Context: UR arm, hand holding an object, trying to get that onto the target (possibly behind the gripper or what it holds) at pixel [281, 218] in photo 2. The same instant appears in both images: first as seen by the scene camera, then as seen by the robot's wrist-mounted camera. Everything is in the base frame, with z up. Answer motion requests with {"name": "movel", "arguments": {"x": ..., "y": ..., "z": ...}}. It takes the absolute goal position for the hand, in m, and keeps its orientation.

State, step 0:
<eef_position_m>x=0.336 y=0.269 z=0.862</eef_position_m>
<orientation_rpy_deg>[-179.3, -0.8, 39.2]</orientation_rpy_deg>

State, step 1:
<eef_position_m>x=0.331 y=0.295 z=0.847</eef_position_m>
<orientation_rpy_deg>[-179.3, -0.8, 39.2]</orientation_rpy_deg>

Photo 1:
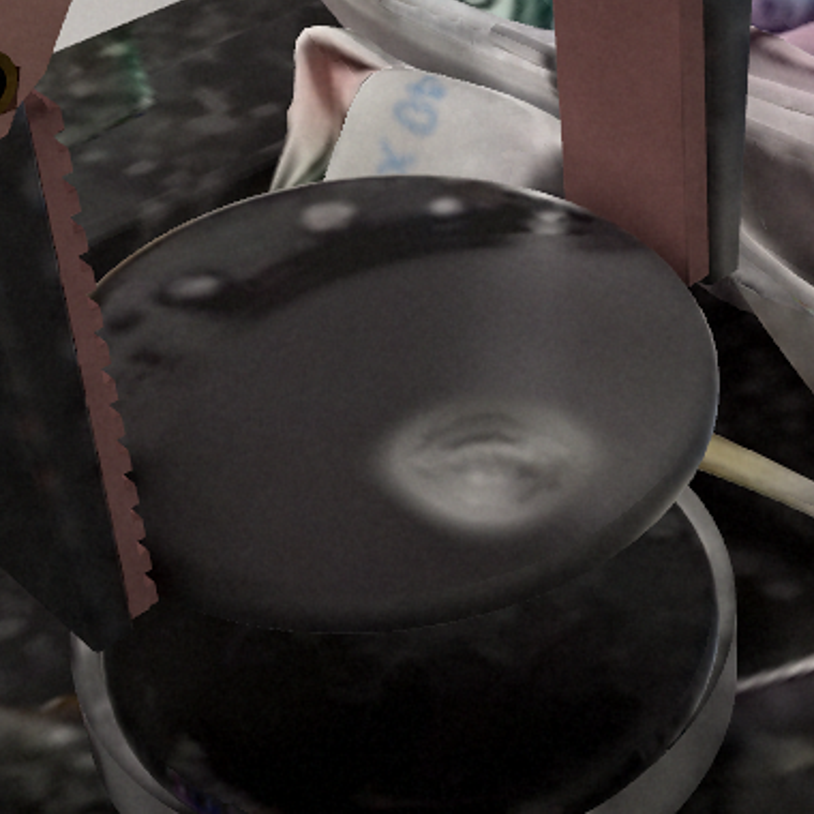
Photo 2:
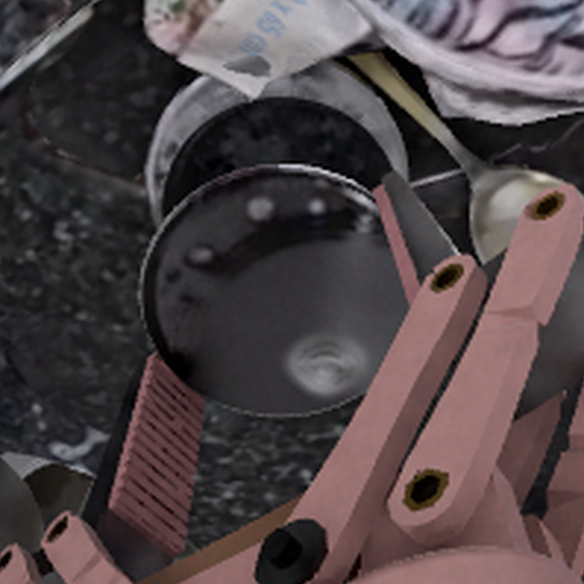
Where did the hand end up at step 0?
x=0.336 y=0.269 z=0.862

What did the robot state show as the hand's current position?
x=0.331 y=0.295 z=0.847
